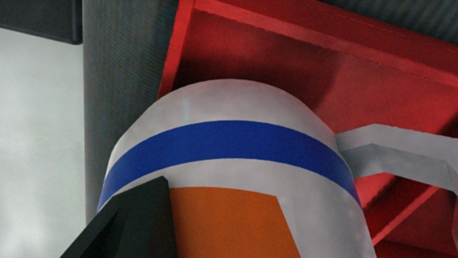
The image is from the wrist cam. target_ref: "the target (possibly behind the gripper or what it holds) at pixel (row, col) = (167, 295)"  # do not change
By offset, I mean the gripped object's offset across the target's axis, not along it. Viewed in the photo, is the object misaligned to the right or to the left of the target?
Left
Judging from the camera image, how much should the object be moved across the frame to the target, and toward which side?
18.0 mm toward the right
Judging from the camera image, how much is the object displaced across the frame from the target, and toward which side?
18.0 mm toward the left
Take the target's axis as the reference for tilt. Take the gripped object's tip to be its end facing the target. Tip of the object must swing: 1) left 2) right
2
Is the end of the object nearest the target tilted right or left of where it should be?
left
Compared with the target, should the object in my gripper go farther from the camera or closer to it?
It should go farther from the camera.
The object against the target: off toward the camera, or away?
toward the camera
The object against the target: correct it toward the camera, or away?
away
